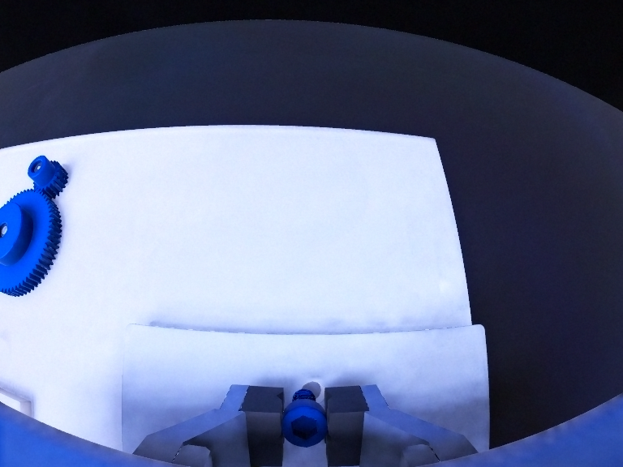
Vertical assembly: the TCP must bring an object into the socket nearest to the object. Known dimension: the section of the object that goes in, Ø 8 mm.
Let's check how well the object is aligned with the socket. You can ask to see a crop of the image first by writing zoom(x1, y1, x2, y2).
zoom(240, 360, 340, 460)
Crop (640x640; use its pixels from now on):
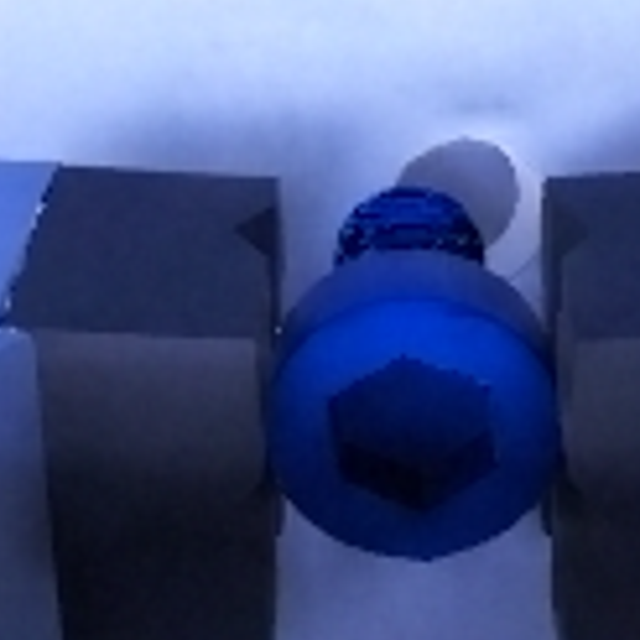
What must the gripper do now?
Tilt the object's back end 3° right and 9° up in the image, pivoting on its leading end. Shift the object 3.5 mm right and 1.7 mm up in the image. Then slide it straight in.
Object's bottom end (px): [409, 251]
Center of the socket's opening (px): [467, 215]
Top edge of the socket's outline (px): [467, 139]
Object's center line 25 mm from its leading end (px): [413, 410]
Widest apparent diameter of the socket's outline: 158 px
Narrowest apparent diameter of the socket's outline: 148 px
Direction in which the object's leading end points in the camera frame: [-0.03, 0.24, 0.97]
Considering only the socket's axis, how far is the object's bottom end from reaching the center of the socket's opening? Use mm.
Can't tell exactly when looking along the axis: about 0 to 10 mm. A look from the side would settle it.
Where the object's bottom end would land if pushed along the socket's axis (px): [405, 244]
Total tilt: 10°
